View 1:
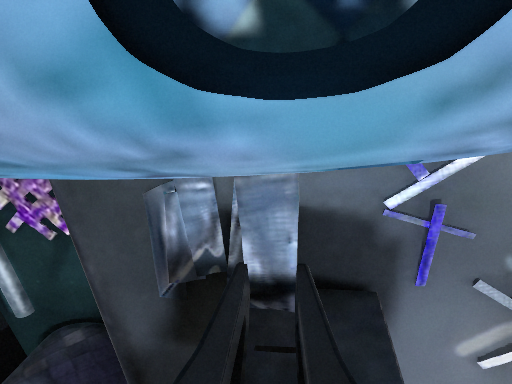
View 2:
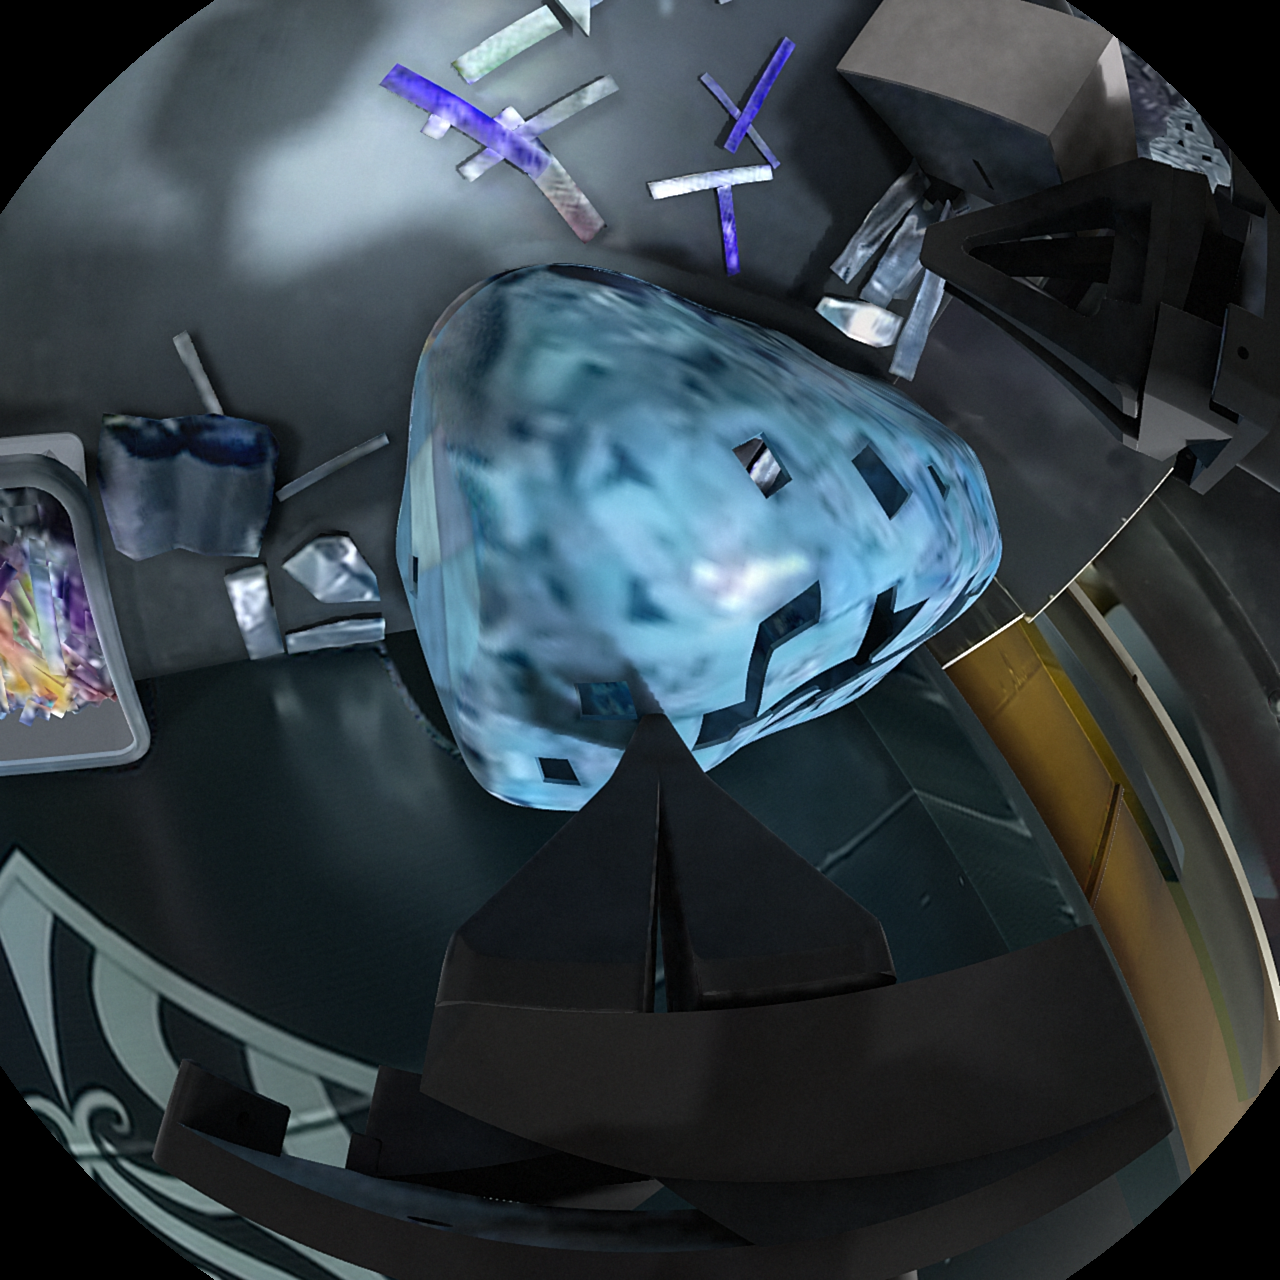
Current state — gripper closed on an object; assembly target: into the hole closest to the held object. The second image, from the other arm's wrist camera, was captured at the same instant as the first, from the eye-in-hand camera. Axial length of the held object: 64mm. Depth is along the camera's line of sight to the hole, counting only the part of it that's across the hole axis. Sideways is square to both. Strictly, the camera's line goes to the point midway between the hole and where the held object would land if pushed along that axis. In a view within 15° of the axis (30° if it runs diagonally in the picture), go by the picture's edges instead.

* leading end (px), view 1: (272, 310)
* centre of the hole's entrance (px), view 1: (277, 349)
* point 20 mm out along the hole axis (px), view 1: (276, 308)
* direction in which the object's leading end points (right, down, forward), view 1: [0.06, 0.75, 0.66]
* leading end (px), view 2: (956, 212)
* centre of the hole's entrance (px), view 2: (983, 174)
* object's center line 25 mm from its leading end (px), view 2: (936, 274)
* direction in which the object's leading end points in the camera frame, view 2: [0.27, -0.82, -0.51]
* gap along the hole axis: 17.7 mm
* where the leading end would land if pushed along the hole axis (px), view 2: (981, 175)
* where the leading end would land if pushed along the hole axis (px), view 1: (273, 345)
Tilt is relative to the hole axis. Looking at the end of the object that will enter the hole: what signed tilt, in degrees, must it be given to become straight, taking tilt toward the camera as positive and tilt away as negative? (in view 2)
9.3°
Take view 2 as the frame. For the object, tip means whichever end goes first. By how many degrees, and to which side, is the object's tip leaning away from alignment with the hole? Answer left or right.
13.6 degrees, left
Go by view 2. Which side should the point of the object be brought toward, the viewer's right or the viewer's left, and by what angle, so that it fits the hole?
The viewer's right, 13.6°
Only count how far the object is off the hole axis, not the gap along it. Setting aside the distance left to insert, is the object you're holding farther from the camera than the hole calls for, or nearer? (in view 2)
Farther
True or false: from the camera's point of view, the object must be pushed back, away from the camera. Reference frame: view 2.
False
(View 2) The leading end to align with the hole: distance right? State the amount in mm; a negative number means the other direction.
0.6
